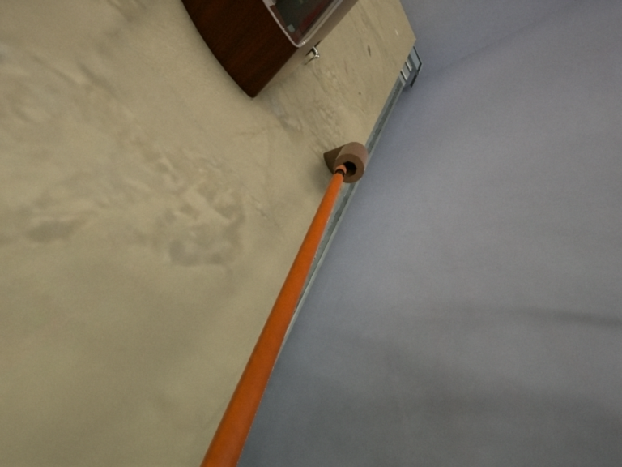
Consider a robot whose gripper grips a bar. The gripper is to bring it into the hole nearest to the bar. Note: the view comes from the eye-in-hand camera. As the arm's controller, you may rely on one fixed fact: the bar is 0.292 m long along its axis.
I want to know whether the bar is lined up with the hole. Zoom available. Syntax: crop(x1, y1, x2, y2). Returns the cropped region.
crop(300, 130, 400, 230)
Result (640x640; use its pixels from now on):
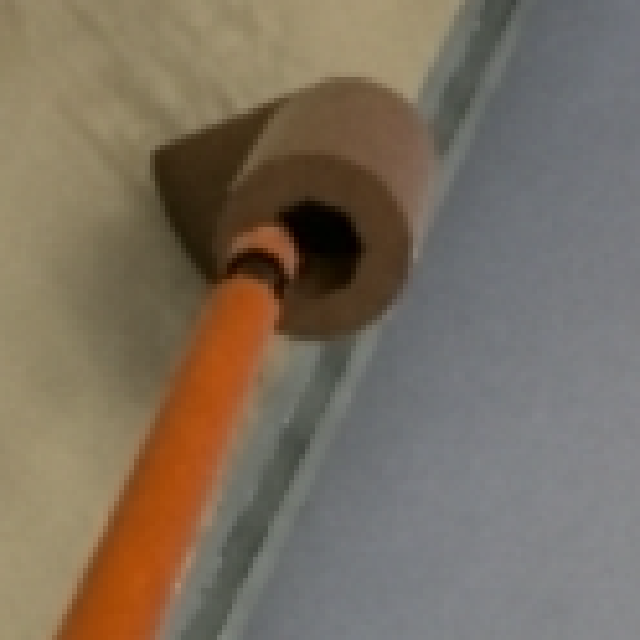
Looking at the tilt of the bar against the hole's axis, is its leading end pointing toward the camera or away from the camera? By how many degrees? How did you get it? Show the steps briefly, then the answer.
If it were straight, the bar would be seen about 22° from end-on
It's seen about 23° from end-on
Its tail end leans 23 - 22 = 1° away from the camera, so its leading end points toward the camera
=> toward, 1°
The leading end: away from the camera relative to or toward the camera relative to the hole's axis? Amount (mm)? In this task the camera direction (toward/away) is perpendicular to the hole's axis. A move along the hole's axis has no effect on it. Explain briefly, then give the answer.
Leading end at (272,239), hole at (311,250)
Gap along the axis ≈ 10.8 mm
Pushed straight in, it lands at (284,213)
Its miss has a component of 23.1 px toward the camera
Scale that way ≈ 6.52 px/mm
Offset = 23.1 / 6.52 = 3.5 mm
=> toward, 3.5 mm
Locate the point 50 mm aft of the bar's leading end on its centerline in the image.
(206,398)
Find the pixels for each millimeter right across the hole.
6.7
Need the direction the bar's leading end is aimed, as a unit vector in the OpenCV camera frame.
[0.25, -0.57, 0.78]
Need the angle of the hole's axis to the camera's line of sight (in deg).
22°
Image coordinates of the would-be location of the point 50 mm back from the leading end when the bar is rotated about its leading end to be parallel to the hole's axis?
(201,389)
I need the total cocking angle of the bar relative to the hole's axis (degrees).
2°
